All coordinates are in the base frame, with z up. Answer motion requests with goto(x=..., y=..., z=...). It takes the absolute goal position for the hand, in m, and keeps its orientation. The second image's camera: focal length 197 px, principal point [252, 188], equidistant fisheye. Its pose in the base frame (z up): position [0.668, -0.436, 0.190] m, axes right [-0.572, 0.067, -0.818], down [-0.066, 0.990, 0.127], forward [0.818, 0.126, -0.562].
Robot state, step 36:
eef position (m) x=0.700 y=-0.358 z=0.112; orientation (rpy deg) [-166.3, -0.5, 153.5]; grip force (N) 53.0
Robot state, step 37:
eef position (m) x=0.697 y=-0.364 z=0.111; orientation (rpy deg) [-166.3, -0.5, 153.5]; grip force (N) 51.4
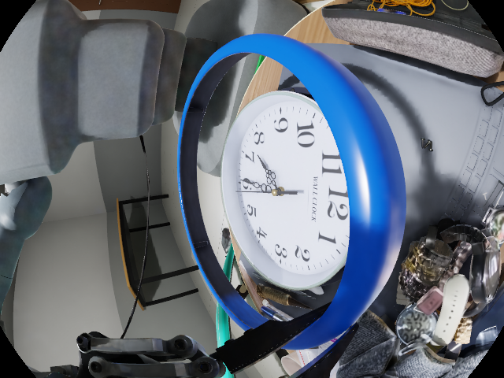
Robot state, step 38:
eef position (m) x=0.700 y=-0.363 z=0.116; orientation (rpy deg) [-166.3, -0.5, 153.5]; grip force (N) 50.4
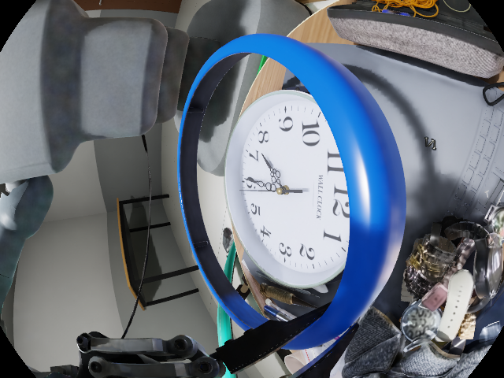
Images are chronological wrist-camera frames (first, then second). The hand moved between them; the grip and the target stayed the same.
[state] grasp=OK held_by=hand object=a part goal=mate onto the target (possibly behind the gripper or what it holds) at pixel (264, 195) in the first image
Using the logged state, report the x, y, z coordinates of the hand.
x=0.700 y=-0.363 z=0.116
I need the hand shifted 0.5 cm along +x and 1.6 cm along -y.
goto(x=0.705, y=-0.379, z=0.116)
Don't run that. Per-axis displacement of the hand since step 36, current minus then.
x=0.000 y=-0.005 z=0.004
